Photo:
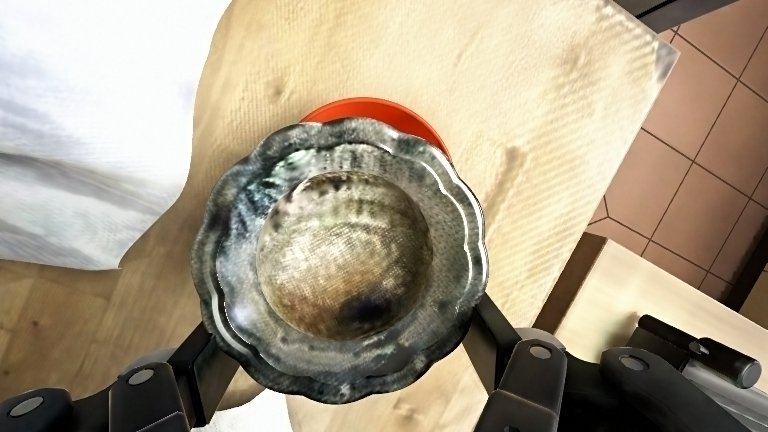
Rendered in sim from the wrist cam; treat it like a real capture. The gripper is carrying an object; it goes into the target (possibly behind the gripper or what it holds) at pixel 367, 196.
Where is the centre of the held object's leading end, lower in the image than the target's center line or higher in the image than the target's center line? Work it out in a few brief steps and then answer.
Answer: Leading end at [346, 246], target at [367, 196]
Gap along the axis ≈ 0.7 mm
Pushed straight in, it lands at [346, 245]
Its miss has a component of 48.8 px toward the bottom of the picture
Scale that way ≈ 2.5 px/mm
Offset = 48.8 / 2.5 = 19.5 mm
So: Lower
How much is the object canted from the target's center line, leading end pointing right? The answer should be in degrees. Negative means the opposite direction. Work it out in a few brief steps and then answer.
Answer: Leading end at [346, 246]
20 mm back along its center line: [347, 260]
If it were straight, that would be at [349, 261]
The difference has a component of 1.2 px left
At about 3.03 px/mm, that's 1.2 / 3.03 = 0.4 mm
Its rear end leans asin(0.4 / 20) = 1° that way, so its leading end points right
So: +1
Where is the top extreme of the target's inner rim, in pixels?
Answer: [366, 101]
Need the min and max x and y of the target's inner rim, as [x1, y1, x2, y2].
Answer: [273, 102, 454, 282]
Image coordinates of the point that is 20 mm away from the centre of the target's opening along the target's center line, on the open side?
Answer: [373, 202]
